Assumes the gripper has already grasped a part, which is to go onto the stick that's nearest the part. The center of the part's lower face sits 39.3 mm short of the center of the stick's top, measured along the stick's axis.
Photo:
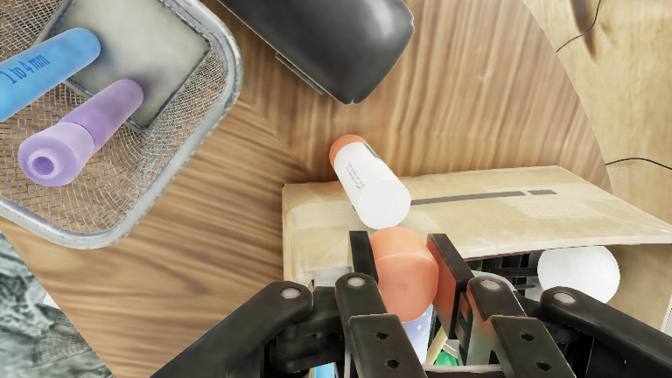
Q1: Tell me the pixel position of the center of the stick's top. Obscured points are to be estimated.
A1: [384, 205]

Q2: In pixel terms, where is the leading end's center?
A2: [393, 259]

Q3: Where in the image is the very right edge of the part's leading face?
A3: [428, 258]

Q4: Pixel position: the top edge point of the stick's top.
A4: [385, 179]

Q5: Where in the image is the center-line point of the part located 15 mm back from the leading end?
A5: [398, 275]

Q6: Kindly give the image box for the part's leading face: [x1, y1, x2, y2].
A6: [358, 226, 428, 291]

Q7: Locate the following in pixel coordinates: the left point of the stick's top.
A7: [357, 207]

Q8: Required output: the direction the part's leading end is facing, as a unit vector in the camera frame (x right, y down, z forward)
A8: [-0.01, -0.23, 0.97]

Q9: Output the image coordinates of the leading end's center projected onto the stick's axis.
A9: [412, 246]

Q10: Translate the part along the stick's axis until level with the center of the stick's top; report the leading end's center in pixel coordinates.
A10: [368, 216]

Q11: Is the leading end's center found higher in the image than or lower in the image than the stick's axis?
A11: lower

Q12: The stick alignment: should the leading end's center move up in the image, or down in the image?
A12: up

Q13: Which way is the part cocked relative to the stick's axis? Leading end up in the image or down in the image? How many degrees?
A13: 9.3 degrees down

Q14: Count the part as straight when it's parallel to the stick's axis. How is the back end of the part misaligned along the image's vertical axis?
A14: Tilted up

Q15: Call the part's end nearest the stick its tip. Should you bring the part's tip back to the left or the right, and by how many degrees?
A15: The left, 10.1°

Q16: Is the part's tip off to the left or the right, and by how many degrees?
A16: The right, 10.1°
